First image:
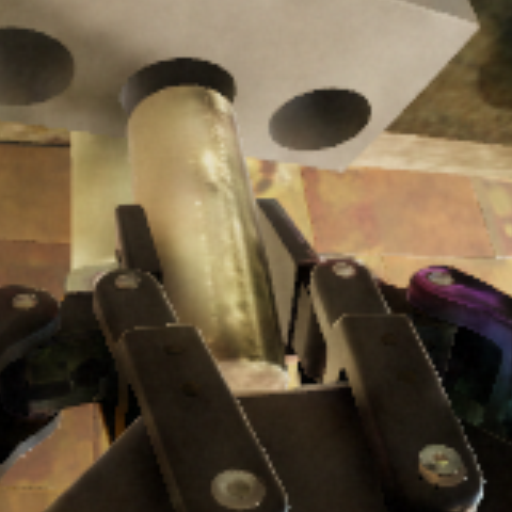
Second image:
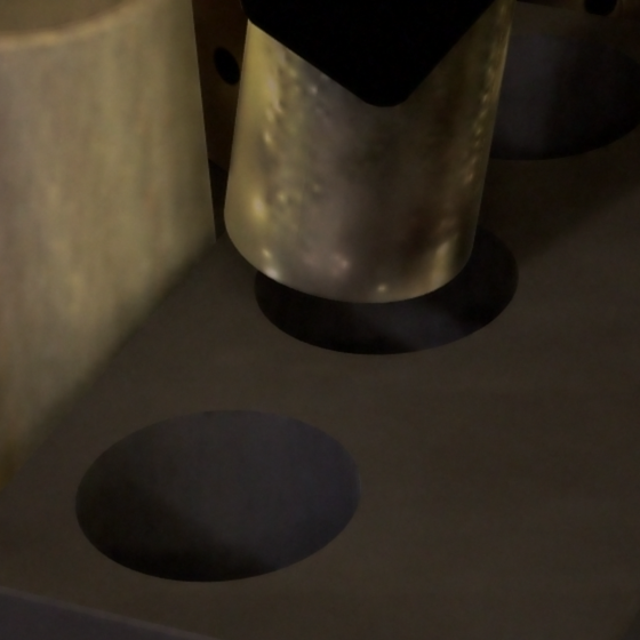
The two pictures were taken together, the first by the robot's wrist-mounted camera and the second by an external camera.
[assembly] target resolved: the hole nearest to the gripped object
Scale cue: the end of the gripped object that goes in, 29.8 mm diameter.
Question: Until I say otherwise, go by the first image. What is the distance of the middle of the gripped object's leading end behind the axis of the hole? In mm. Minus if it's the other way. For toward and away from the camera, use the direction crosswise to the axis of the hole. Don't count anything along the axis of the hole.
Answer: +4.1

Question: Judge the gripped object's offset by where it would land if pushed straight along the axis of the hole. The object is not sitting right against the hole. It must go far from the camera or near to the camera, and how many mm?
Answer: Near to the camera, by 4.1 mm.

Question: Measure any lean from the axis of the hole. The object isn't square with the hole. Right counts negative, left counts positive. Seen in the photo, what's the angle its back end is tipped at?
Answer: -2.5°

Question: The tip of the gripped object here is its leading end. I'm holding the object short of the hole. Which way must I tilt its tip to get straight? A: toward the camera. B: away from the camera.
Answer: A

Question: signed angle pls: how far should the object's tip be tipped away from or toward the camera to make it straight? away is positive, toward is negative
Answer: -10.4°

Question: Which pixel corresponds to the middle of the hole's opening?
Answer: (178, 95)

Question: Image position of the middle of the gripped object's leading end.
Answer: (181, 125)

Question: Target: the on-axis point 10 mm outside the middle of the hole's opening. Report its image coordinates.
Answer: (182, 125)

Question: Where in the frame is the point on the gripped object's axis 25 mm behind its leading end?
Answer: (192, 195)

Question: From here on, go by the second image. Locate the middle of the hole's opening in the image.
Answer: (386, 279)

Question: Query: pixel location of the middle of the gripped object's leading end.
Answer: (348, 231)

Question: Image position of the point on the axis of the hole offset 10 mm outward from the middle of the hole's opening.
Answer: (381, 208)

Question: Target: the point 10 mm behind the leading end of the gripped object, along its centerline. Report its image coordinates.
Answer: (358, 161)

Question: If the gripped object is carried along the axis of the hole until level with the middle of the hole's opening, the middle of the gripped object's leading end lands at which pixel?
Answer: (351, 280)

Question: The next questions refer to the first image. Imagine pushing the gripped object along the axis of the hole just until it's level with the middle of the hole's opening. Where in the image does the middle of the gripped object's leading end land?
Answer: (179, 105)
